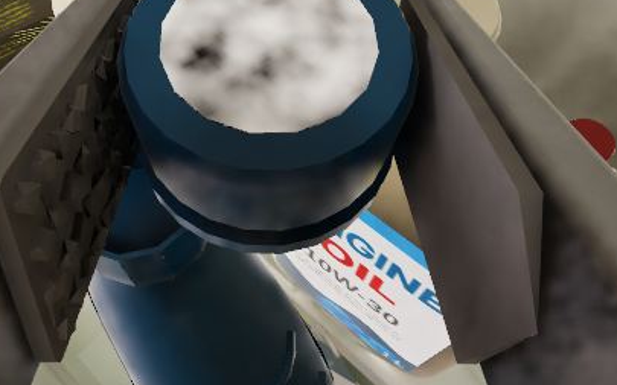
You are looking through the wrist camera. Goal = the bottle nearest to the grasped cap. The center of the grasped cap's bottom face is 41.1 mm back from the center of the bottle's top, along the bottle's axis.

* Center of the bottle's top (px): (132, 187)
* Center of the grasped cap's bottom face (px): (266, 131)
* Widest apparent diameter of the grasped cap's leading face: 251 px
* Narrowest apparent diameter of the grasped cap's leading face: 220 px
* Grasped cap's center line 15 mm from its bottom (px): (268, 81)
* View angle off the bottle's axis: 29°
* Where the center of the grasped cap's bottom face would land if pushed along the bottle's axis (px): (266, 223)

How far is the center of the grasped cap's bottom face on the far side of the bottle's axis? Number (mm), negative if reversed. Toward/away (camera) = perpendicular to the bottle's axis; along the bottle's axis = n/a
-18

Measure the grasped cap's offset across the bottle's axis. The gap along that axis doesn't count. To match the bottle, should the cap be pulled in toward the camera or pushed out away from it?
Pushed out

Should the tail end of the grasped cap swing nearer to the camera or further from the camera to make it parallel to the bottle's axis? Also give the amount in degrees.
3° further

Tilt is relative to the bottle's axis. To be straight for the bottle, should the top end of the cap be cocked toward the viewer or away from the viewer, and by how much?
Away from the viewer, 3°
